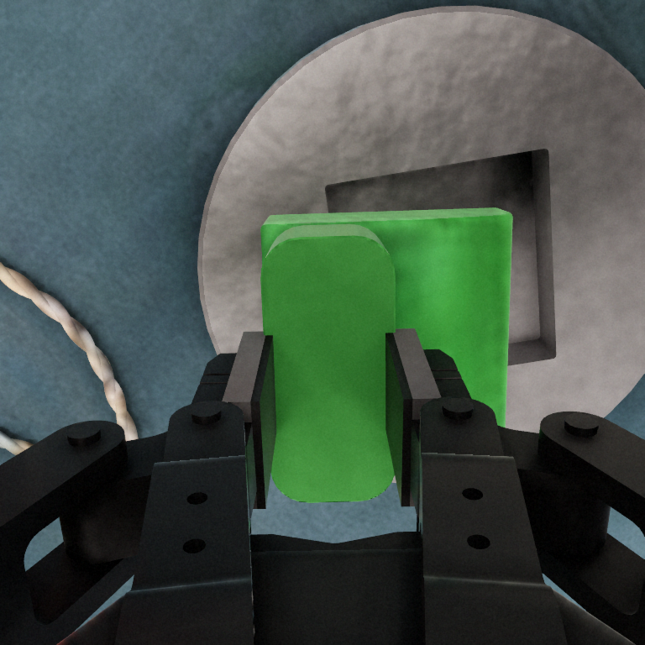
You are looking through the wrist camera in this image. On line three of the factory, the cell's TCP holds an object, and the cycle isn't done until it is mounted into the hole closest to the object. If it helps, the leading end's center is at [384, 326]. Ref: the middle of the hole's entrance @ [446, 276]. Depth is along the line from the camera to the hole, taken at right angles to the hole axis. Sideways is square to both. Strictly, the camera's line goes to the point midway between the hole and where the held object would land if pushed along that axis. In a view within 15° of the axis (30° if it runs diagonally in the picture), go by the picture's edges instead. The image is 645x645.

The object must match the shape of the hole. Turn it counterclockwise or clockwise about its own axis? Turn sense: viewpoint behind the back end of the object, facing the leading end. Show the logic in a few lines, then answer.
Across its leading end, its midline runs from [273, 329] to [495, 323]
Matched to the hole, that would run from [274, 343] to [494, 309]
So it's rolled about 7° clockwise
Answer: counterclockwise
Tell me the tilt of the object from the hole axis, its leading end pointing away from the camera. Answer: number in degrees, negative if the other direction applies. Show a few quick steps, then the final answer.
If it were straight, the object would be seen about 23° from end-on
It's seen about 15° from end-on
Its back end leans 23 - 15 = 8° closer to the camera, so its leading end points farther from the camera
Answer: 8
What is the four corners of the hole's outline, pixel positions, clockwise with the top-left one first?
[324, 184], [548, 148], [556, 358], [356, 389]
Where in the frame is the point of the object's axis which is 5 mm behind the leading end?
[385, 330]
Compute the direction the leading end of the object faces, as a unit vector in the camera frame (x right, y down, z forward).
[0.00, -0.24, 0.97]
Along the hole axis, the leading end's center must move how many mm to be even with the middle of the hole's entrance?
24.2 mm
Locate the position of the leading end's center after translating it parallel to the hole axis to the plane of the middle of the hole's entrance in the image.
[375, 297]
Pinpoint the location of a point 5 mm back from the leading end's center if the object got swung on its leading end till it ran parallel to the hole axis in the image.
[386, 333]
